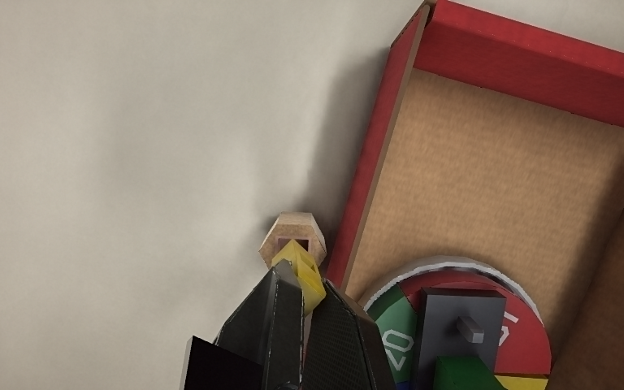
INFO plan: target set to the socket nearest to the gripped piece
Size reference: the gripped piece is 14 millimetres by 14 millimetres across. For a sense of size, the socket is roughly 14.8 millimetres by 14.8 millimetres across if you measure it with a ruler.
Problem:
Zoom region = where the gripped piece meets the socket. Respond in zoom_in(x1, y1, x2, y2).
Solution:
zoom_in(240, 220, 340, 320)
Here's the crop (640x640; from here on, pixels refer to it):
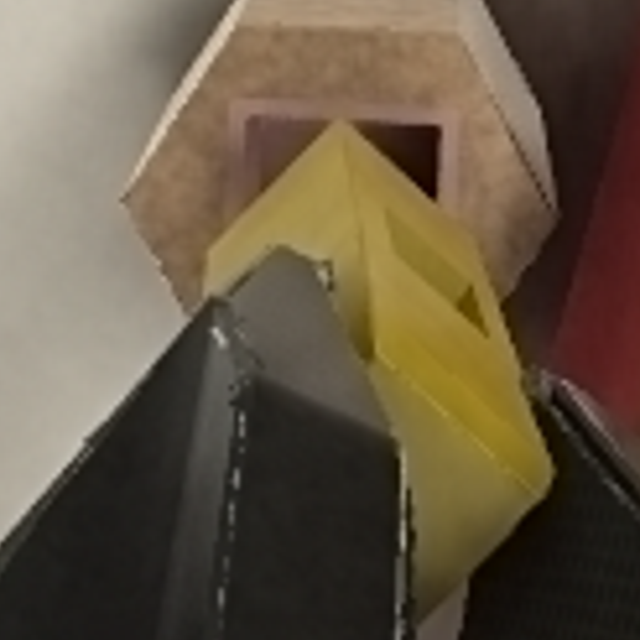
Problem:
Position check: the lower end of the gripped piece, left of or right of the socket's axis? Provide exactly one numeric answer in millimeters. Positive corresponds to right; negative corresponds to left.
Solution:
0
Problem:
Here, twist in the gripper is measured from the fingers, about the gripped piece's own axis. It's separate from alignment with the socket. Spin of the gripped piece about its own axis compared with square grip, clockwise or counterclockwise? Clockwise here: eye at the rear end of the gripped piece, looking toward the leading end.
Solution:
Clockwise
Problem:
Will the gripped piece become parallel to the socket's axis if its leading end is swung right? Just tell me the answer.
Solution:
Yes
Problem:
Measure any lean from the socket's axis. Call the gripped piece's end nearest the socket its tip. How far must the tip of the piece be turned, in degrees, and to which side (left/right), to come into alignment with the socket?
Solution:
5.9 degrees, right
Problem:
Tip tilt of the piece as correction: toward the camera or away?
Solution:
As correction, the tip should be tilted 2.8° toward the camera.
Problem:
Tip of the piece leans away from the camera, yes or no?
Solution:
Yes
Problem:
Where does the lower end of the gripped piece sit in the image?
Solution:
(341, 246)
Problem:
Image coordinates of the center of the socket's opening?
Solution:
(340, 213)
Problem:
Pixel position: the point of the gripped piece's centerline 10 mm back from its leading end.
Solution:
(349, 298)
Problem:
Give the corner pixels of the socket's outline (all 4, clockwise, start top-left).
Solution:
(246, 115), (442, 124), (432, 310), (239, 301)
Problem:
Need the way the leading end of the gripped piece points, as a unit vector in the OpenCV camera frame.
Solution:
[-0.12, -0.12, 0.99]
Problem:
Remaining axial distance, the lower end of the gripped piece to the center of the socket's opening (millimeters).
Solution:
6 mm
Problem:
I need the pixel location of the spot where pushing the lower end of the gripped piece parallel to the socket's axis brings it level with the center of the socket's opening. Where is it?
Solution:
(345, 216)
